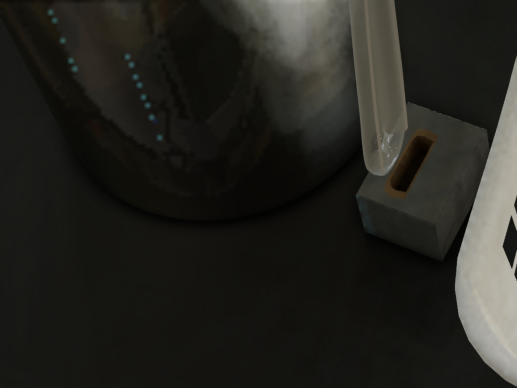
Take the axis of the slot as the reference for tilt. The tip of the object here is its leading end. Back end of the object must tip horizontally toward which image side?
Left
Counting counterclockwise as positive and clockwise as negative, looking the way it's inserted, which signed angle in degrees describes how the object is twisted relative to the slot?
2°
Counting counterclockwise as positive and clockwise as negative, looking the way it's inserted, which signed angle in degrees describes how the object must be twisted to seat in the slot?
-2°
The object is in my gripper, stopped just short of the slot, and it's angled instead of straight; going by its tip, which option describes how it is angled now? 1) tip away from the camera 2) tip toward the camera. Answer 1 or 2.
2
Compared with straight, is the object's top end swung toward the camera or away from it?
The top end is swung away from the camera.
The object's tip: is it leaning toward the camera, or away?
toward
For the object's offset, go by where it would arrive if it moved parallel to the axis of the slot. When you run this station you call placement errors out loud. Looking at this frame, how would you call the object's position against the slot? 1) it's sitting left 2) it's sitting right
1
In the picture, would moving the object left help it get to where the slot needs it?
No
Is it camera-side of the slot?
Yes.
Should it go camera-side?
No.
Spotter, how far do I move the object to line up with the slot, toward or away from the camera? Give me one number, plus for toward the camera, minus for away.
-11.6 mm
